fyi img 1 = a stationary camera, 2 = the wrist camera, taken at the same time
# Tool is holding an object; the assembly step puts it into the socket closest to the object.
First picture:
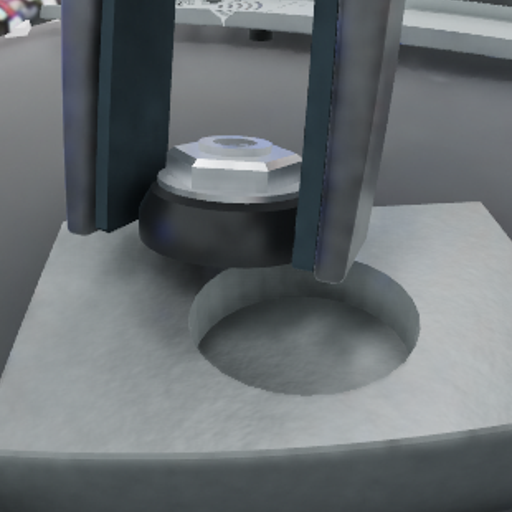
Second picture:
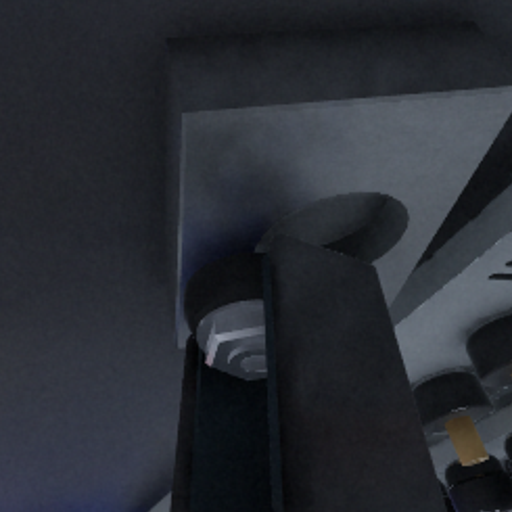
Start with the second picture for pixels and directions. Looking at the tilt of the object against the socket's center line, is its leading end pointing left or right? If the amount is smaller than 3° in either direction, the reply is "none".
right

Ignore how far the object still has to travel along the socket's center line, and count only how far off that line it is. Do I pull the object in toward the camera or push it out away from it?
Pull it in toward the camera, 4 mm.

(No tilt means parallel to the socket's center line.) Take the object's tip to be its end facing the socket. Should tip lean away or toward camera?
toward

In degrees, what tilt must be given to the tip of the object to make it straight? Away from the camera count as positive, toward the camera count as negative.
-8°
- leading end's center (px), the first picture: (230, 233)
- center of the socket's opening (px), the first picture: (304, 313)
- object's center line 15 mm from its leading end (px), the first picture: (235, 142)
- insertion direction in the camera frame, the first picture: [0.05, 0.89, 0.46]
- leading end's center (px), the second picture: (254, 295)
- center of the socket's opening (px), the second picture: (331, 242)
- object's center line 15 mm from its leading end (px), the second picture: (258, 364)
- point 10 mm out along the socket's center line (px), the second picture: (347, 285)
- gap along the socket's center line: 4 mm
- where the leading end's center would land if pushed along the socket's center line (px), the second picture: (249, 277)
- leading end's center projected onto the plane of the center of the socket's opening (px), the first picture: (231, 256)

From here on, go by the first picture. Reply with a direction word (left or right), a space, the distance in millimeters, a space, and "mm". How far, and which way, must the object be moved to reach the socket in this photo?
right 11 mm

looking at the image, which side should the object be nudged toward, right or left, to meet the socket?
right
